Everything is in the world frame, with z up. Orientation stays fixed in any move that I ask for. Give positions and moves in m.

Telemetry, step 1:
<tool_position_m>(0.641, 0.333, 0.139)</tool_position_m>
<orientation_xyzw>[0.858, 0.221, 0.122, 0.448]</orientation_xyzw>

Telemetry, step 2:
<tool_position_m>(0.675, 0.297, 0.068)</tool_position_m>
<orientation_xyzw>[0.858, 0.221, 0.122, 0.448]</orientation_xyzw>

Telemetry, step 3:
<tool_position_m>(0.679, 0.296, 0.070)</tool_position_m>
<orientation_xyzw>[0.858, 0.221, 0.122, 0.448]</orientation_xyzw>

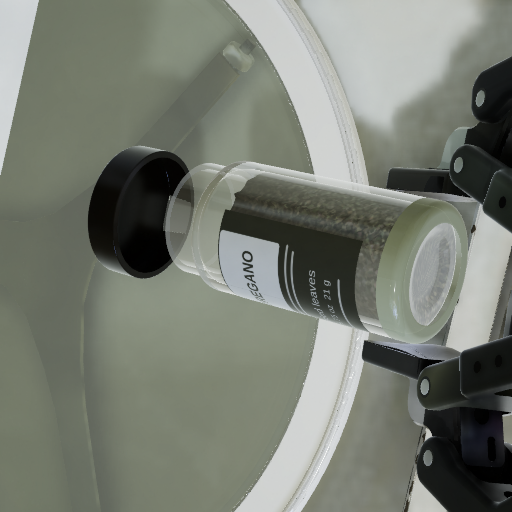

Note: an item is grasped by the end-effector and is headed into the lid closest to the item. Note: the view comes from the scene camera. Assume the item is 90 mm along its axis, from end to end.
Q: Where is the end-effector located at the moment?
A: (0.679, 0.296, 0.070)
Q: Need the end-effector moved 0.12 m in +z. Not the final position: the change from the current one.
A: (0.000, 0.000, 0.120)
